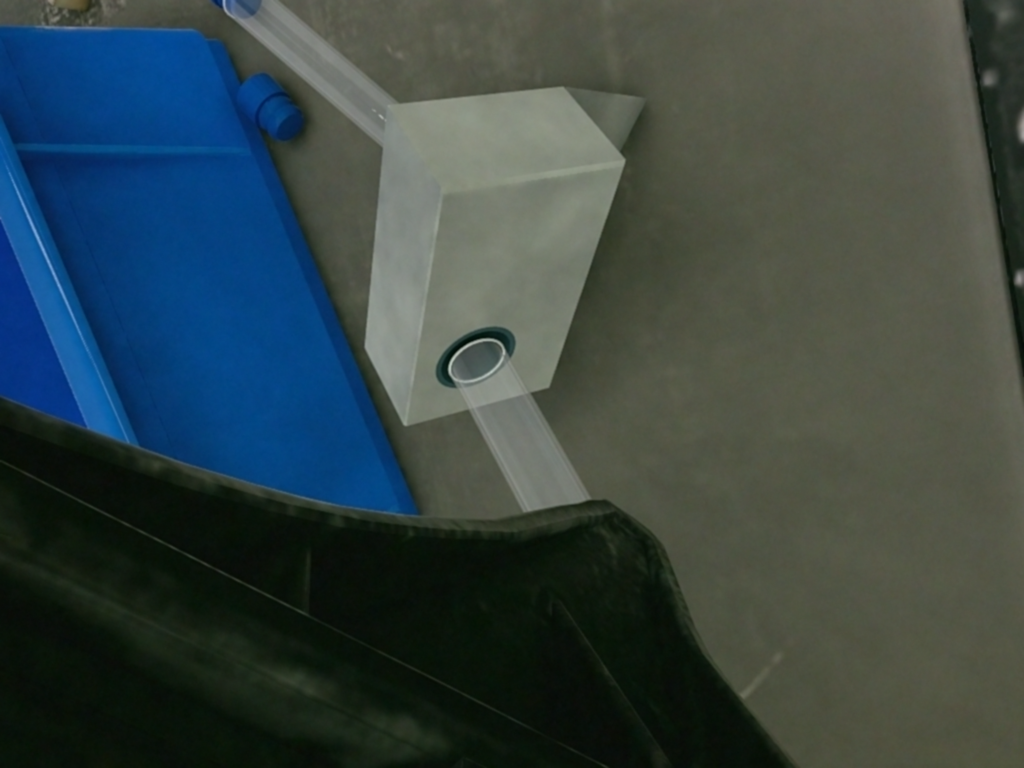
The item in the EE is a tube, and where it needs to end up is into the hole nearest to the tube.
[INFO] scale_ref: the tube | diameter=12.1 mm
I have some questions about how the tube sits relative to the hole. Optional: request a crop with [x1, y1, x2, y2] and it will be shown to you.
[380, 290, 620, 530]
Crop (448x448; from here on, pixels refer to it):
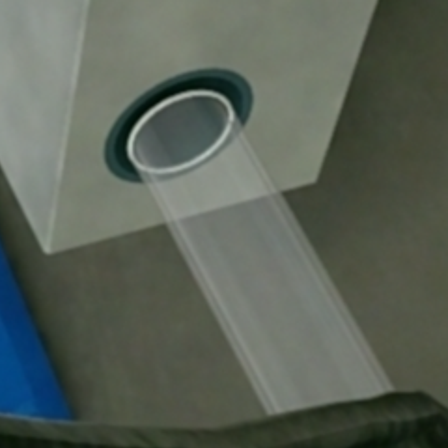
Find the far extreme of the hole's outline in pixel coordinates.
[199, 160]
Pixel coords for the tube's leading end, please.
[180, 131]
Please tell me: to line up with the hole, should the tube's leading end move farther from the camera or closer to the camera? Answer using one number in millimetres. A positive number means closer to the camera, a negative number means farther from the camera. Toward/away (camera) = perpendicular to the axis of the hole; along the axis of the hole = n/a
-0.4
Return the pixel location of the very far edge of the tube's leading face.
[197, 159]
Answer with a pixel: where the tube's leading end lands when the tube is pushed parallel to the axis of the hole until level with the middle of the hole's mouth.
[177, 126]
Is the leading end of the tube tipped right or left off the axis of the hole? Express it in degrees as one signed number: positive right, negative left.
1.2
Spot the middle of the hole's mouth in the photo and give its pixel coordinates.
[179, 127]
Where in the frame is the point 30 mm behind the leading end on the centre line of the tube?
[301, 349]
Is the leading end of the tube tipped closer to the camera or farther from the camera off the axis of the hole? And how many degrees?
farther, 2.6°
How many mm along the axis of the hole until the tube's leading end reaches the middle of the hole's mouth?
0.8 mm
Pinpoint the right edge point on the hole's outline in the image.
[240, 91]
